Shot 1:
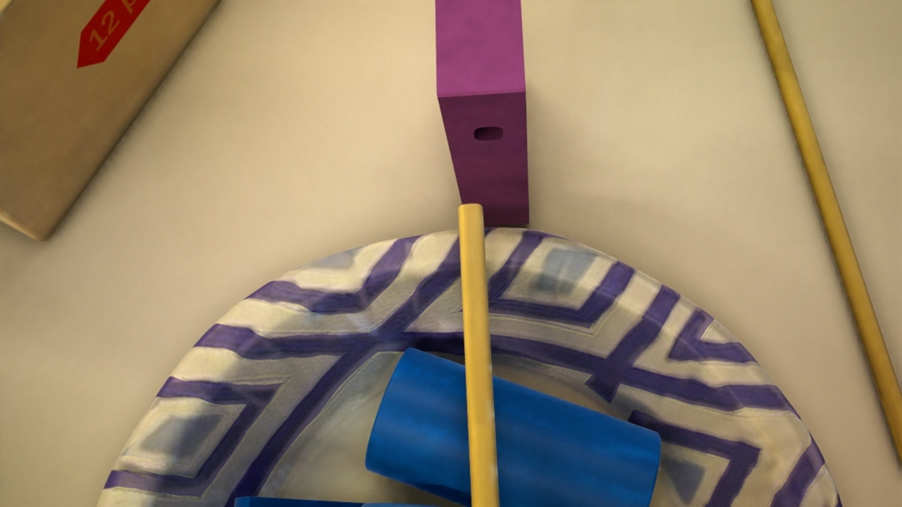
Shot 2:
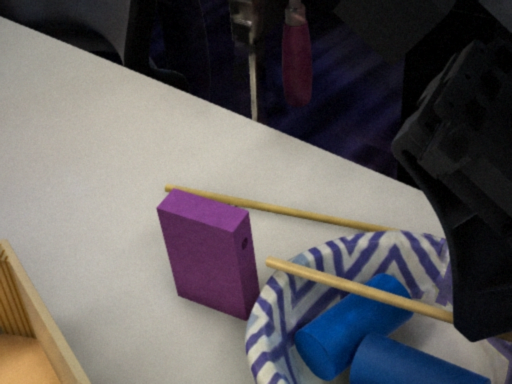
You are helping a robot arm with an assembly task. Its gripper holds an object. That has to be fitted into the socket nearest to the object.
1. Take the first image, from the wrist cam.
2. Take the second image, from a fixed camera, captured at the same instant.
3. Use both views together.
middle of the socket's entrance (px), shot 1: (488,133)
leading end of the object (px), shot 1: (470,207)
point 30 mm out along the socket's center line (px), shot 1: (493,270)
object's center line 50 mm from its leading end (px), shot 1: (483,456)
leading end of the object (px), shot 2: (267,260)
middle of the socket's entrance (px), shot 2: (244,243)
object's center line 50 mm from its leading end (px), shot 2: (359,289)
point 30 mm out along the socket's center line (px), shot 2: (296,260)
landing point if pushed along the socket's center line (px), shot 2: (241,252)
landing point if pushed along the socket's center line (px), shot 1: (468,139)
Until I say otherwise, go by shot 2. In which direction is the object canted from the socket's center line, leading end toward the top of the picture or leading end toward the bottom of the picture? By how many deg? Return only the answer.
down, 1°
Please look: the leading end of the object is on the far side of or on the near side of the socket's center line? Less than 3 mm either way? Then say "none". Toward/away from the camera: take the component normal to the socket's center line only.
none
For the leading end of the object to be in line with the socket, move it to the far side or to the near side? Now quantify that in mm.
far side, 1.1 mm
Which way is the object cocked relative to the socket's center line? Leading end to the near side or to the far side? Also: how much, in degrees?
near side, 1°
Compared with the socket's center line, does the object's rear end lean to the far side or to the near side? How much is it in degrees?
far side, 1°
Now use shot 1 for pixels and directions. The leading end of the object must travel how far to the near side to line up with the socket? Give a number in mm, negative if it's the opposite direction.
2.4
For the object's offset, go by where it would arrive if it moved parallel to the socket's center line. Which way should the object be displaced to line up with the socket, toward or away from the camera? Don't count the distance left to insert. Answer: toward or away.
toward
